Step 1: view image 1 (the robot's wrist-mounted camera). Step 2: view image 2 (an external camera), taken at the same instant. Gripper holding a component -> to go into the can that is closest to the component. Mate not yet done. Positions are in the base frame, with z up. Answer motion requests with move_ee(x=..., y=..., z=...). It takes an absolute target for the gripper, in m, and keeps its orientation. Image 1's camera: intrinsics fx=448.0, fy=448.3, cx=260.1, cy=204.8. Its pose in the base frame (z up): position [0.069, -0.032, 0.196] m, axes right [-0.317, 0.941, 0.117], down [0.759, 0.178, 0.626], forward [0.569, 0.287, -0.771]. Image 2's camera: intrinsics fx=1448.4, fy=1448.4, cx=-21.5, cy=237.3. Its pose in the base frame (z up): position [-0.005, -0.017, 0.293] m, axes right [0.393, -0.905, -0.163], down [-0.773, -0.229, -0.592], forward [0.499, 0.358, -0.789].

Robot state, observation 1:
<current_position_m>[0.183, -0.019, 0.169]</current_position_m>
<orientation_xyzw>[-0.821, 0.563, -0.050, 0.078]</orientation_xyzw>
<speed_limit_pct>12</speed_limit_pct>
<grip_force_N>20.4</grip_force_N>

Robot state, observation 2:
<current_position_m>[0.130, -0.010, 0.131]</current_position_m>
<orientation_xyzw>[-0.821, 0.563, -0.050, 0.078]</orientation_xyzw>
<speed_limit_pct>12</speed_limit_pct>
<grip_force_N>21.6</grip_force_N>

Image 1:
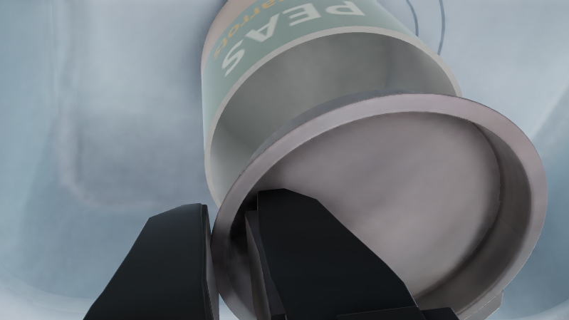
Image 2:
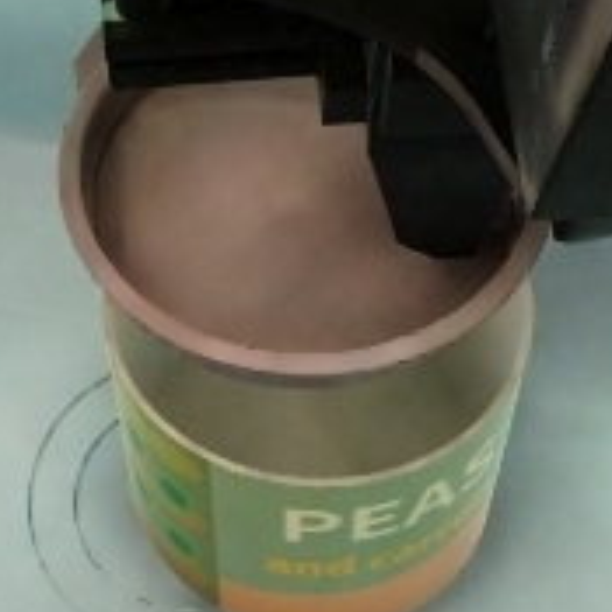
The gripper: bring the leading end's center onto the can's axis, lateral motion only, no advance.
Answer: move_ee(x=0.127, y=-0.013, z=0.131)
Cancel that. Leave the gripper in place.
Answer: move_ee(x=0.130, y=-0.010, z=0.131)
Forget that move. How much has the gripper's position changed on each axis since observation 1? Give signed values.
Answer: [-0.053, 0.009, -0.038]
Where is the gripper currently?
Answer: [0.130, -0.010, 0.131]
